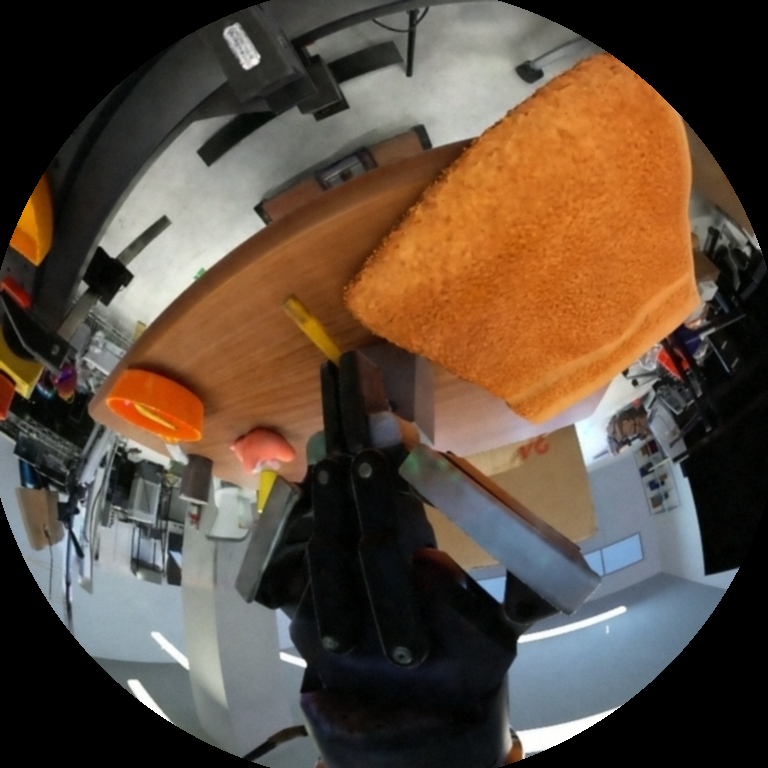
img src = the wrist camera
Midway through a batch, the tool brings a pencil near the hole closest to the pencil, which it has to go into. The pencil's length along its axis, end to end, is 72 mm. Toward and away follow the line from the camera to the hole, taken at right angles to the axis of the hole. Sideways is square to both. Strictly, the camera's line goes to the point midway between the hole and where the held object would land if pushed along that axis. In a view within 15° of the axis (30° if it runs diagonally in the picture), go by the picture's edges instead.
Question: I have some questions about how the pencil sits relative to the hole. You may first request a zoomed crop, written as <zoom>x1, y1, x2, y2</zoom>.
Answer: <zoom>320, 360, 420, 460</zoom>
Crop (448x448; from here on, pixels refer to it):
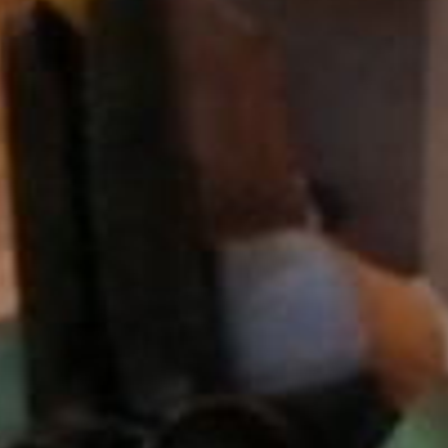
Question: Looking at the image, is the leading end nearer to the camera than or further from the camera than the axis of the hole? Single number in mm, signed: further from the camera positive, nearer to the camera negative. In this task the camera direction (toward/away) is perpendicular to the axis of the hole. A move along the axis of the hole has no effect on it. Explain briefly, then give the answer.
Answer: Leading end at (314, 233), hole at (316, 209)
Gap along the axis ≈ 1.4 mm
Pushed straight in, it lands at (319, 239)
Its miss has a component of 23.2 px nearer to the camera
Scale that way ≈ 7.68 px/mm
Offset = 23.2 / 7.68 = 3.0 mm
Answer: -3.0
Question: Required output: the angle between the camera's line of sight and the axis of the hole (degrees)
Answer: 35°
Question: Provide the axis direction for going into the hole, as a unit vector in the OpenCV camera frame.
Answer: [0.40, 0.49, 0.77]
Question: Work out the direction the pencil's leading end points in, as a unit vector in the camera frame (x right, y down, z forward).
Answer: [0.49, 0.57, 0.66]
